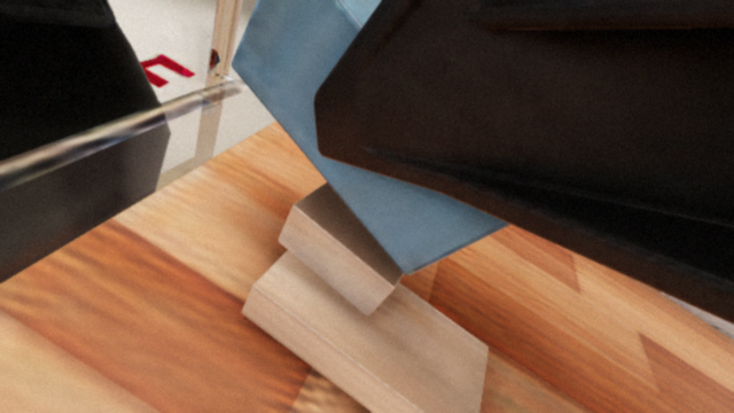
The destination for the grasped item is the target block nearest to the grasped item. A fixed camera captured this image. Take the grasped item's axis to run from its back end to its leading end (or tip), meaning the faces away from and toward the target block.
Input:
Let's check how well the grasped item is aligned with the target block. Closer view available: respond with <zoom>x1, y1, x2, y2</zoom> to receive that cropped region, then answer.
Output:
<zoom>160, 0, 570, 410</zoom>
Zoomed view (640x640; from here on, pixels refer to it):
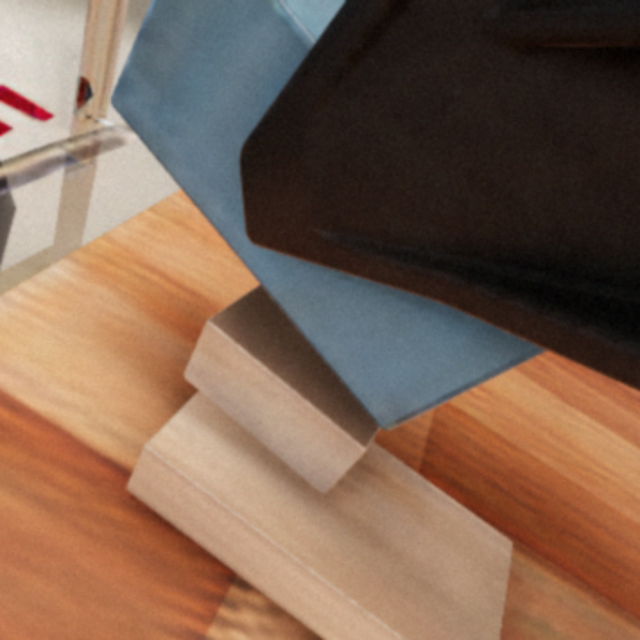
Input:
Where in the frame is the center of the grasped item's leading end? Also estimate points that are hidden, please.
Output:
[298, 239]
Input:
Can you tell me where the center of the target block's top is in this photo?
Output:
[331, 336]
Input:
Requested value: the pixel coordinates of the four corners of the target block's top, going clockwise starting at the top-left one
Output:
[203, 318], [304, 250], [433, 349], [368, 453]
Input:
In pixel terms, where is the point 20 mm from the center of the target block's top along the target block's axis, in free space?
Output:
[393, 243]
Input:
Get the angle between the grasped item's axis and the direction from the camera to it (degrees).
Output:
52.7
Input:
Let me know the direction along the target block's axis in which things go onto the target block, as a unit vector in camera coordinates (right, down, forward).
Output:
[-0.42, 0.66, 0.63]
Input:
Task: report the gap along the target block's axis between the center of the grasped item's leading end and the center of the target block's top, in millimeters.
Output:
8.7
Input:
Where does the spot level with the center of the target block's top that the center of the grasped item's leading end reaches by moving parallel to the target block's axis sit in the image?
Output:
[277, 278]
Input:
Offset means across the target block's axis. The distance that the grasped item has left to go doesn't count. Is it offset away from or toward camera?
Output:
Away
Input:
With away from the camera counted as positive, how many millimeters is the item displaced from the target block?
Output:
6.1 mm
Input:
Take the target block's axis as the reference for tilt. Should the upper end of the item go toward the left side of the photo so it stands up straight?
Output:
Yes
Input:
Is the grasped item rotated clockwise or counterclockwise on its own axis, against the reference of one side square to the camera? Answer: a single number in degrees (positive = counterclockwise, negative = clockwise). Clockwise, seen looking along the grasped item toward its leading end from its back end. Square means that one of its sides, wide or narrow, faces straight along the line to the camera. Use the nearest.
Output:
-10.2
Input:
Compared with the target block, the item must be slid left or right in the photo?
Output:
Right
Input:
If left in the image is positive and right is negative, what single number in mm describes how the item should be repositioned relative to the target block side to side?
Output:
-12.6 mm
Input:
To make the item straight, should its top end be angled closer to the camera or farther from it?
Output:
It should be angled farther from the camera.
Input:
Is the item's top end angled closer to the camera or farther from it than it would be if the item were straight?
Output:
It's angled closer to the camera.
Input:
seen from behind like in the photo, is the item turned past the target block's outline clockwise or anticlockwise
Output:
clockwise
